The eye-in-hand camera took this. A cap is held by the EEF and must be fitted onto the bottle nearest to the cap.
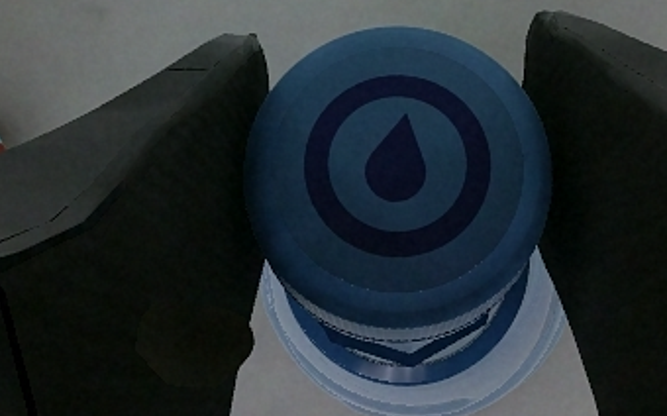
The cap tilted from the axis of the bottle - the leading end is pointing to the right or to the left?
left

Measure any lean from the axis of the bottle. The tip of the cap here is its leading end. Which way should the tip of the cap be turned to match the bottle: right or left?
Right

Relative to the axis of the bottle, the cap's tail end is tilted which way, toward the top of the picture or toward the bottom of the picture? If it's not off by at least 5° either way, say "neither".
up

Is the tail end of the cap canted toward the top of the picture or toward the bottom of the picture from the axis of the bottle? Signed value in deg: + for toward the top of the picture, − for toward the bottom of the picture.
+10.4

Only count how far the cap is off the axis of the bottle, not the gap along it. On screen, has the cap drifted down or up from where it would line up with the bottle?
Up
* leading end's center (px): x=397, y=195
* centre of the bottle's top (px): x=398, y=251
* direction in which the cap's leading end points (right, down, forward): [0.01, 0.43, 0.90]
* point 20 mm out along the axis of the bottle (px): x=385, y=253
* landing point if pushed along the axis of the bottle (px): x=400, y=198
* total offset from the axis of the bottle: 6 mm
